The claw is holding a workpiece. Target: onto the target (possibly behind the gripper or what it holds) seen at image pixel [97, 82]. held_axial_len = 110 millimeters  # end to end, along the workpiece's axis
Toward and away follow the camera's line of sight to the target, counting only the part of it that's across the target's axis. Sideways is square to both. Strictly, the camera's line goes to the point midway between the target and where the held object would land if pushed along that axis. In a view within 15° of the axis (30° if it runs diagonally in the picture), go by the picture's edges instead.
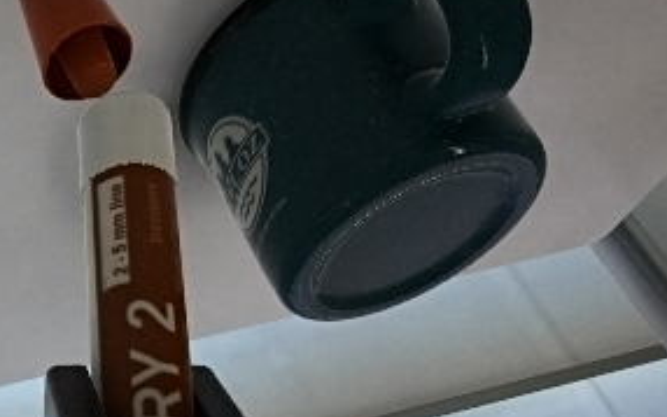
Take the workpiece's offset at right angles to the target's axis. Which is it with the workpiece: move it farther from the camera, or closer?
Move it closer to the camera, 1.8 mm.
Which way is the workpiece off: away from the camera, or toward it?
away
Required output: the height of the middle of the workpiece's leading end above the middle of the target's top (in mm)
10.5 mm
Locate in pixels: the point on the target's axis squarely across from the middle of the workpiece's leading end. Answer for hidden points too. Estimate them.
[115, 119]
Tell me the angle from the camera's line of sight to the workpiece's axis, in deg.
49°
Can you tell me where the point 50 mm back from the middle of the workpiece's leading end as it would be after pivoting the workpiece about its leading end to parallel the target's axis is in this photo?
[226, 330]
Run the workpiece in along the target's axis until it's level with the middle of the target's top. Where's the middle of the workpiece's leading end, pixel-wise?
[105, 84]
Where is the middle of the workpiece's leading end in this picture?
[123, 122]
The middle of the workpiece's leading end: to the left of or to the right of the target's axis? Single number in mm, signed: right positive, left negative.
1.1
